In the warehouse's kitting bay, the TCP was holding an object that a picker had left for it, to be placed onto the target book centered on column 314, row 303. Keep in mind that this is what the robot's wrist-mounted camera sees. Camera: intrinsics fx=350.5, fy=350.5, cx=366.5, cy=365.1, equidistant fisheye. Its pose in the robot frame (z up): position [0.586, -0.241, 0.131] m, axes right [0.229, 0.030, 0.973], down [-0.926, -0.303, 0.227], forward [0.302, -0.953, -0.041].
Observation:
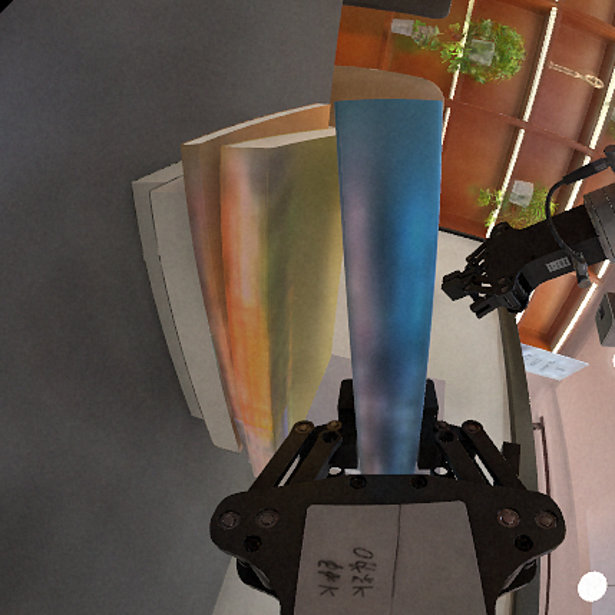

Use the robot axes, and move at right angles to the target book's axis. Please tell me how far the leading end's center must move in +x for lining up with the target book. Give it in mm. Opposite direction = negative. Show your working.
Move down in the image ≈ -16.7 mm, along [-0.92, -0.40, 0.00]
Move away from the camera ≈ 34.8 mm, along [0.40, -0.92, 0.00]
x: -16.7 × -0.92 + 34.8 × 0.4 = 29.3 mm
Answer: +29.3
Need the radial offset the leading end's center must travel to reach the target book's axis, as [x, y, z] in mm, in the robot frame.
[29.2, -25.2, 0.0]
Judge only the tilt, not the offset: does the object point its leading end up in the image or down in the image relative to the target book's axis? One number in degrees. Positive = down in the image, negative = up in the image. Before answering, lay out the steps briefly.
Leading end at (367, 344)
20 mm back along its center line: (404, 344)
If it were straight, that would be at (403, 352)
The difference has a component of 8.6 px up in the image
At about 1.87 px/mm, that's 8.6 / 1.87 = 4.6 mm
Its tail end leans asin(4.6 / 20) = 13° that way, so its leading end points down in the image
Answer: +13
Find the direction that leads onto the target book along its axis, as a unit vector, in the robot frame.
[0.00, 0.00, -1.00]
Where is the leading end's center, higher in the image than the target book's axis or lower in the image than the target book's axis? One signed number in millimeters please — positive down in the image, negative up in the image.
+16.7
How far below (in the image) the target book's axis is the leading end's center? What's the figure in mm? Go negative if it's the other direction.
+16.7
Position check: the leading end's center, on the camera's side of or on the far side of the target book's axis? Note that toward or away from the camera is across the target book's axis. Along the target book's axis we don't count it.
camera's side
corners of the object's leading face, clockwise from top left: (332, 101), (365, 116), (374, 392), (368, 570)
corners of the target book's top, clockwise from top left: (270, 147), (360, 131), (331, 357), (279, 485)
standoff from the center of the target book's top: 40.8 mm
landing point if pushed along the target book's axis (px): (295, 327)
